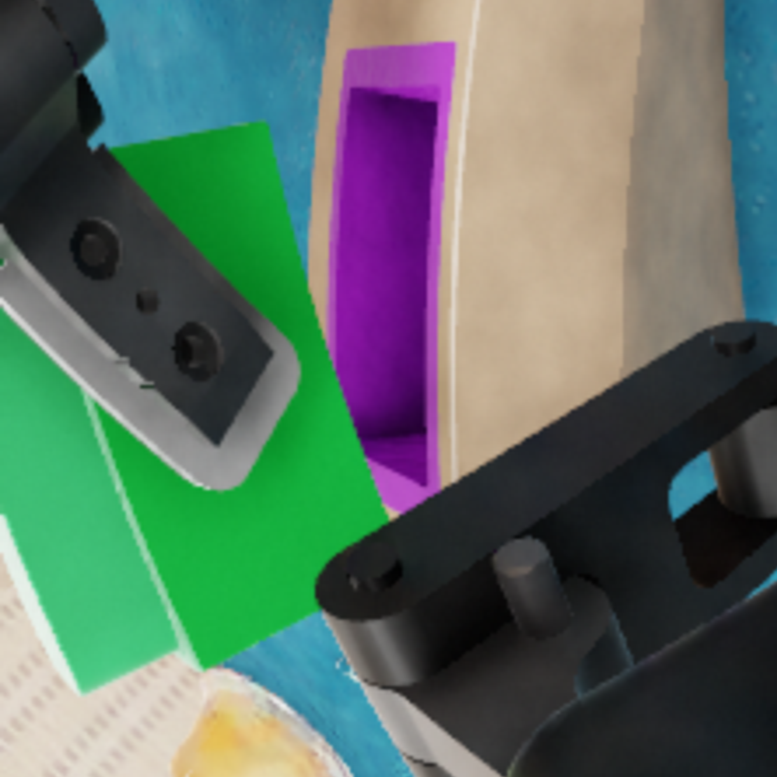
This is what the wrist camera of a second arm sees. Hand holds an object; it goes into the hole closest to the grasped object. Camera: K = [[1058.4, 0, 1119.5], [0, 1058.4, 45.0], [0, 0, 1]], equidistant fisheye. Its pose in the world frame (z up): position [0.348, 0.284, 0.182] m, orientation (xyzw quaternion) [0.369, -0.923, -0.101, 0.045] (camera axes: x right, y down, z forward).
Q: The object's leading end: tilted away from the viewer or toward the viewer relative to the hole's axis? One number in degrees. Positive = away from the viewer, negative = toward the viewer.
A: 1

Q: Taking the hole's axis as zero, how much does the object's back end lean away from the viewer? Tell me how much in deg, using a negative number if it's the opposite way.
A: -1

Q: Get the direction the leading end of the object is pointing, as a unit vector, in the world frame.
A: [-0.31, -0.15, -0.94]

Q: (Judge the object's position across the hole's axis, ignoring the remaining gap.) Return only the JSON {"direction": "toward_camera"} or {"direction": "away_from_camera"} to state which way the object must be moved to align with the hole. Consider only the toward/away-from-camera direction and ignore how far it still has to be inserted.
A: {"direction": "away_from_camera"}

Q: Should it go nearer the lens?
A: No

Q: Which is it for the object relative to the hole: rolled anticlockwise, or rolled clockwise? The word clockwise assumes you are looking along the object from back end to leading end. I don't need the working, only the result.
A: anticlockwise

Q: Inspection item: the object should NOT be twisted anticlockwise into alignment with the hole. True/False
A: True

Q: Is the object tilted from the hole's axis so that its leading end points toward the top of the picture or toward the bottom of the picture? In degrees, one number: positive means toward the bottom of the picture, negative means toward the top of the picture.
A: -16

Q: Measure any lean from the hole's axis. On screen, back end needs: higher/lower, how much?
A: Higher, 16°

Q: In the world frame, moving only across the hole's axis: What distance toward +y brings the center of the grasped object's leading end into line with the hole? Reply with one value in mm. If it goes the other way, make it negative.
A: 11.6

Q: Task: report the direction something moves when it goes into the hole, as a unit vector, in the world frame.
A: [-0.53, 0.00, -0.85]

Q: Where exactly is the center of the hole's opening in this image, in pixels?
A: [378, 277]

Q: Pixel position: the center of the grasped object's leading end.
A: [286, 352]

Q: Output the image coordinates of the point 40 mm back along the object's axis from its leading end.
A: [47, 434]

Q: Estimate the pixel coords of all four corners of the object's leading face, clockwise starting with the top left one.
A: [199, 155], [268, 118], [409, 564], [320, 542]

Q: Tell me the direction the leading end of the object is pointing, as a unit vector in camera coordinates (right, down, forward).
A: [0.32, -0.10, 0.94]

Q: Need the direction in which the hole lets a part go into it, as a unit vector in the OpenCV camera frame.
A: [0.37, 0.17, 0.91]

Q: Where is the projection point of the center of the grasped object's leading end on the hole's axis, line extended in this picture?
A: [232, 269]

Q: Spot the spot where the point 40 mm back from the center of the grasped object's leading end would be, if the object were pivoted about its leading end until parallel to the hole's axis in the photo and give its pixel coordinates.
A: [30, 344]

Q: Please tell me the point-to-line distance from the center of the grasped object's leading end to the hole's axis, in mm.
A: 26.0 mm
